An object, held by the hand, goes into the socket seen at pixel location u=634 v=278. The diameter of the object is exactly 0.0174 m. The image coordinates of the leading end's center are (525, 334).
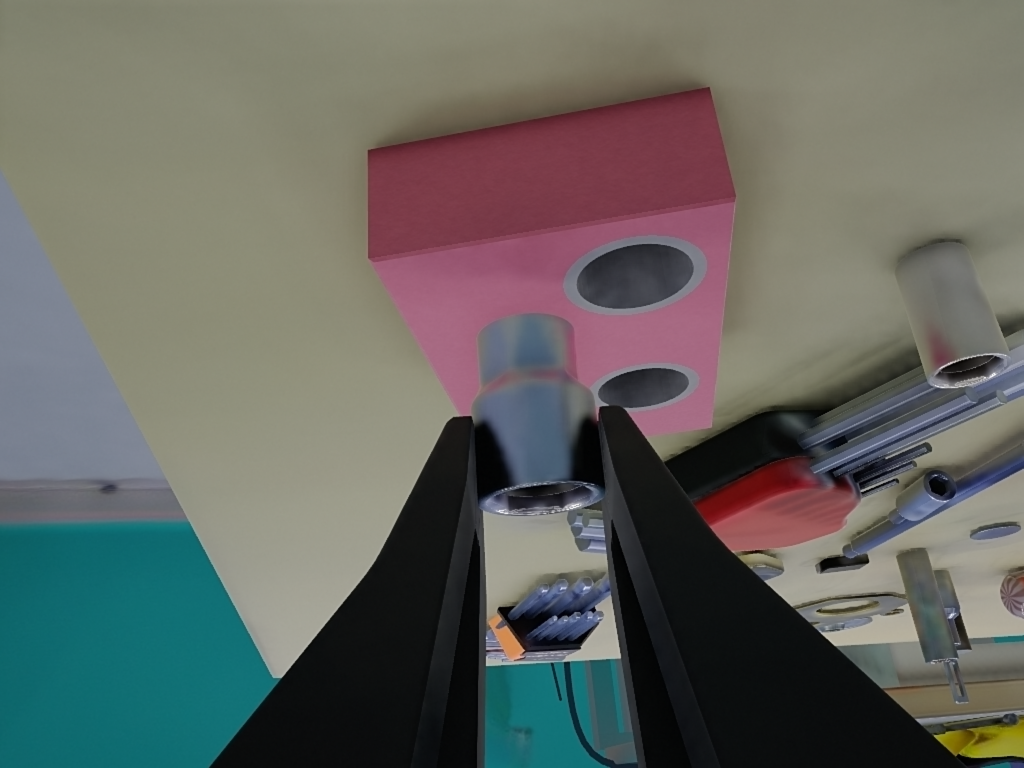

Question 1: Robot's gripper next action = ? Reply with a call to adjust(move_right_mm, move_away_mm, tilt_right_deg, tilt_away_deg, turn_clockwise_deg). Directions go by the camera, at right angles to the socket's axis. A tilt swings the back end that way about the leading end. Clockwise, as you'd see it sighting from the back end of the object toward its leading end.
adjust(17.3, 5.7, 0, -4, 0)
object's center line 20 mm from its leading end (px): (538, 466)
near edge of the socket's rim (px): (634, 244)
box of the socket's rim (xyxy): [576, 243, 693, 308]
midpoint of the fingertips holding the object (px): (537, 440)
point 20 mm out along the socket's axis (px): (654, 394)
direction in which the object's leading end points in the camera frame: [-0.09, -0.92, 0.38]
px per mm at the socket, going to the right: 6.5
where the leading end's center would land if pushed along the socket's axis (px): (519, 274)
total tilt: 4°
